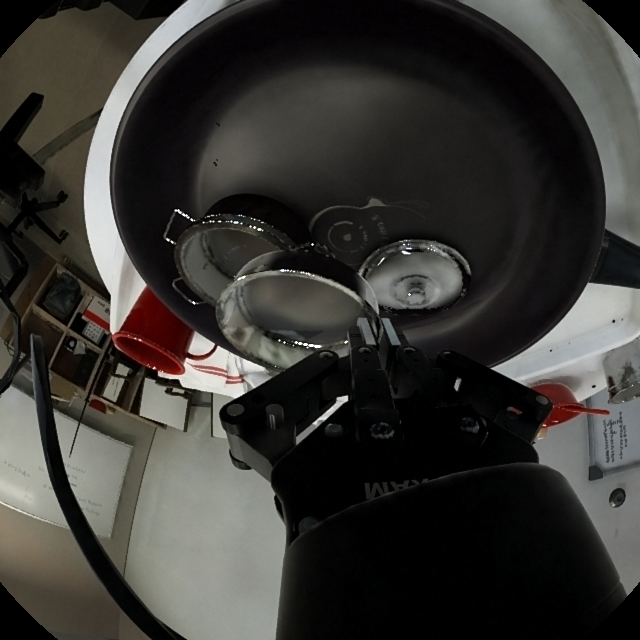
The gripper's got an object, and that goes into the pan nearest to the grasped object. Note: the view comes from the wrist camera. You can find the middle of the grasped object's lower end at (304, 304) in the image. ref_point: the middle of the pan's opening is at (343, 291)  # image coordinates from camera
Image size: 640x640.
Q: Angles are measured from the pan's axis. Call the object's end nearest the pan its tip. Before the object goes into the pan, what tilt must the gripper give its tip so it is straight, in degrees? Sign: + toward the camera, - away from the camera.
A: +6°
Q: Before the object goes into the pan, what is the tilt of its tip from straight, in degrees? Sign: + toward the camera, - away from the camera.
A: -6°
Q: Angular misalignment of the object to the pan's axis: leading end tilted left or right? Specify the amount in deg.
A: 0°
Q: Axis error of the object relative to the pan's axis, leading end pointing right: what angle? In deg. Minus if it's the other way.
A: 0
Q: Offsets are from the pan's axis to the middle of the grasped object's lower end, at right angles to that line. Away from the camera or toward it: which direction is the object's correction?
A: Toward the camera.
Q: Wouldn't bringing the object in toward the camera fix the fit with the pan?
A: Yes
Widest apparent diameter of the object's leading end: 139 px
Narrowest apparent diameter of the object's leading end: 94 px
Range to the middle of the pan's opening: 17.1 cm
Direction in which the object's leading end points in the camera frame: [0.14, -0.77, 0.63]
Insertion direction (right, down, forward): [0.16, -0.83, 0.54]
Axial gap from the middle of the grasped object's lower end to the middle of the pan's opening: 6 mm
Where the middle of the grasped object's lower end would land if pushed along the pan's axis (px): (306, 297)
